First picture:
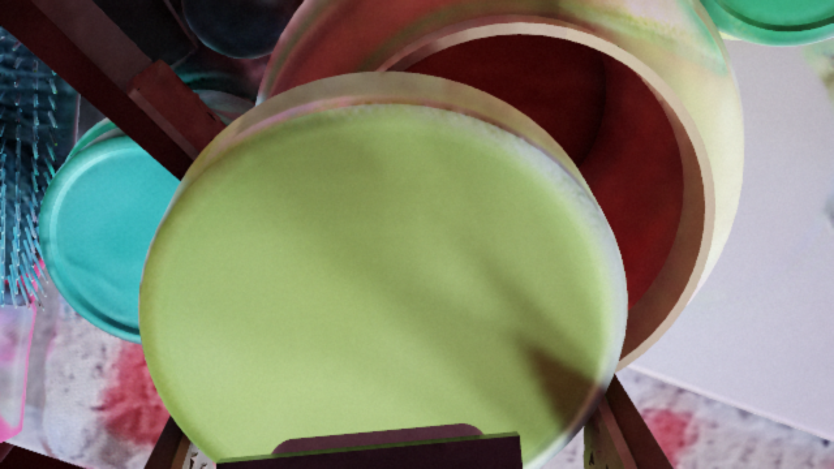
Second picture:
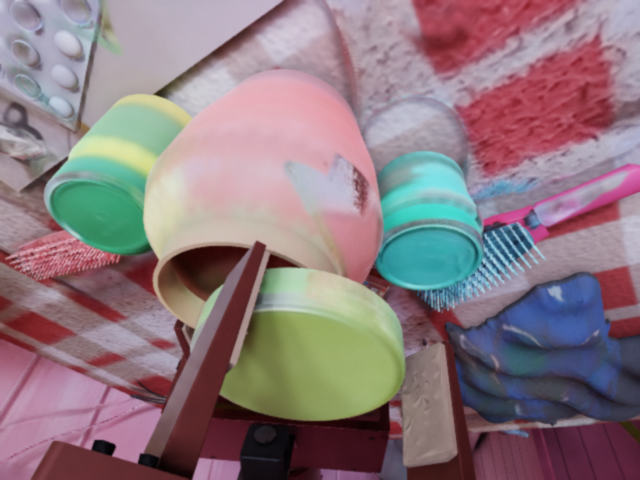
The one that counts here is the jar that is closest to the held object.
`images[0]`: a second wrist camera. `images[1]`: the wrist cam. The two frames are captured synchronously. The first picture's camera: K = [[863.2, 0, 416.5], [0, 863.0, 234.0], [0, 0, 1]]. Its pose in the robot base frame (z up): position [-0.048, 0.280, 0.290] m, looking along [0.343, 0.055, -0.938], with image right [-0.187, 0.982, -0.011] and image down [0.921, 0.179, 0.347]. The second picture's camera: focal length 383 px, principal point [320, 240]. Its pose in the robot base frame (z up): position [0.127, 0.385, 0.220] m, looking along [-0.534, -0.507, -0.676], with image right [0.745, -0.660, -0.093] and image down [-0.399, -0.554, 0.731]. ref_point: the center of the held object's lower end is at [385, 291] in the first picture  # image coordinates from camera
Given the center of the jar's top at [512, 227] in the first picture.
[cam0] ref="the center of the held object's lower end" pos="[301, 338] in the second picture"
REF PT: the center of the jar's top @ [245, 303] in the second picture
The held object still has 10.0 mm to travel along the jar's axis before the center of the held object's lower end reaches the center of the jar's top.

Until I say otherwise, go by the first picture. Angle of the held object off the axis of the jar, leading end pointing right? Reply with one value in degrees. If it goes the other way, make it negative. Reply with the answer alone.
-3
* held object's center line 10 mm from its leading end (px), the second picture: [298, 359]
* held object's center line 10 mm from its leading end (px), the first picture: [385, 319]
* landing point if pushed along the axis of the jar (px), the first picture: [387, 270]
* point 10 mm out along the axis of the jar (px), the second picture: [240, 324]
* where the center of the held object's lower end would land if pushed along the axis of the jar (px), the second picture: [303, 318]
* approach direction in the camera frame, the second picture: [0.09, -0.73, 0.68]
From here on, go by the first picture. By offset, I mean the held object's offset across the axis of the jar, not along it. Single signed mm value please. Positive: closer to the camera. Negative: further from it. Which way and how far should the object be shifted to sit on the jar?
7
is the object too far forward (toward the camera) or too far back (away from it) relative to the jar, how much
too far back, 7 mm
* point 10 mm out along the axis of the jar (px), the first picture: [518, 246]
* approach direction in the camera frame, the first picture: [0.01, -0.35, 0.94]
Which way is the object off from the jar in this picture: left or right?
left
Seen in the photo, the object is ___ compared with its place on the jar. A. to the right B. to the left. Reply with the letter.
B
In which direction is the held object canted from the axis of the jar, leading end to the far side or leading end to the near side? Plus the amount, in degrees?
6 deg to the near side
